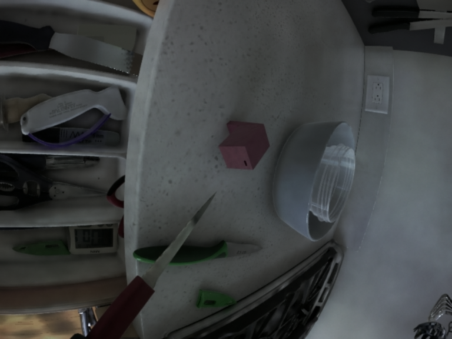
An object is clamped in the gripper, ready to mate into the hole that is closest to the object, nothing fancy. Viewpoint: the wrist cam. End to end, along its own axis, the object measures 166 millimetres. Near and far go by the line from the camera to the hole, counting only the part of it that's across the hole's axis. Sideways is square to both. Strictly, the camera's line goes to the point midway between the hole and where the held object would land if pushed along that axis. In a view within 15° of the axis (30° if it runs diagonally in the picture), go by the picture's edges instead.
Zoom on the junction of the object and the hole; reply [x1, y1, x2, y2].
[160, 140, 260, 240]
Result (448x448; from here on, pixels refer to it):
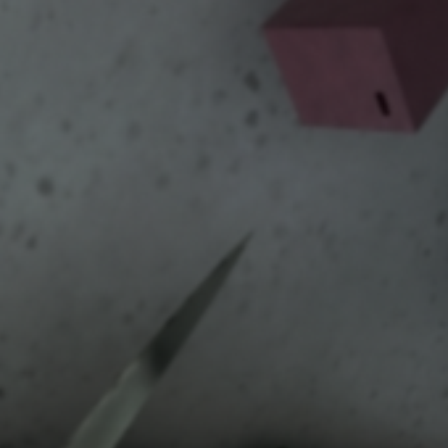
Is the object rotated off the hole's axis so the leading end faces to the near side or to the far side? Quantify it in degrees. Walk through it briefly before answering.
Leading end at (253, 230)
30 mm back along its center line: (149, 368)
If it were straight, that would be at (140, 367)
The difference has a component of 4.0 px to the near side
At about 2.43 px/mm, that's 4.0 / 2.43 = 1.6 mm
Its tail end leans asin(1.6 / 30) = 3° that way, so its leading end points to the far side
Answer: far side, 3°
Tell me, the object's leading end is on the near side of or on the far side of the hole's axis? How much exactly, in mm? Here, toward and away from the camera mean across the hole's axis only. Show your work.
Leading end at (253, 230), hole at (383, 104)
Gap along the axis ≈ 33.3 mm
Pushed straight in, it lands at (353, 106)
Its miss has a component of 20.4 px to the far side
Scale that way ≈ 3.73 px/mm
Offset = 20.4 / 3.73 = 5.5 mm
Answer: far side, 5.5 mm
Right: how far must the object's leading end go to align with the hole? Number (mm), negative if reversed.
3.9
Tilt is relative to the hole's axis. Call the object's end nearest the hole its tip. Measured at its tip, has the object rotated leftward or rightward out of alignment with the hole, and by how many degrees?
Leftward, 2°
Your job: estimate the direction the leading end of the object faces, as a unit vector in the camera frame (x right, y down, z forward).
[0.47, -0.60, 0.65]
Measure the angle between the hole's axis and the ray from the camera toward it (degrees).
48°
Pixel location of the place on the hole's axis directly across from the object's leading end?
(284, 231)
